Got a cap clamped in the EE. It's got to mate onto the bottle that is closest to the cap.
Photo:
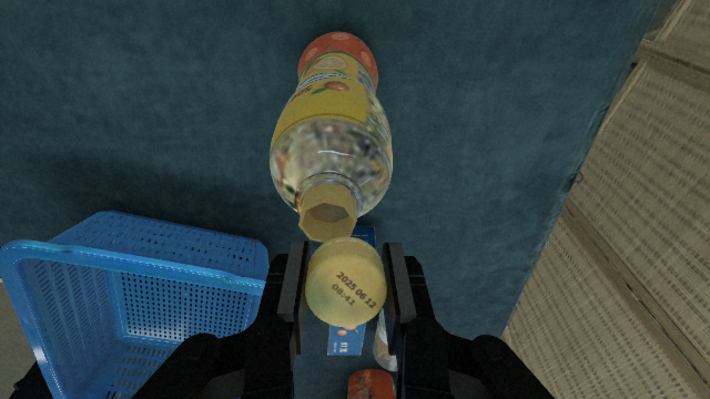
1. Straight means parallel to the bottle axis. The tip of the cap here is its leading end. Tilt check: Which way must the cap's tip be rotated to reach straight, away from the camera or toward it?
The tip must be rotated 21° toward the camera.
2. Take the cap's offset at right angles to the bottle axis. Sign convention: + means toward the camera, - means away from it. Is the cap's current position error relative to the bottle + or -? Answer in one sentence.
The error is -.
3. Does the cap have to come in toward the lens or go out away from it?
in
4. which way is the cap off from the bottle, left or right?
right
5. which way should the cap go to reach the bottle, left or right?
left
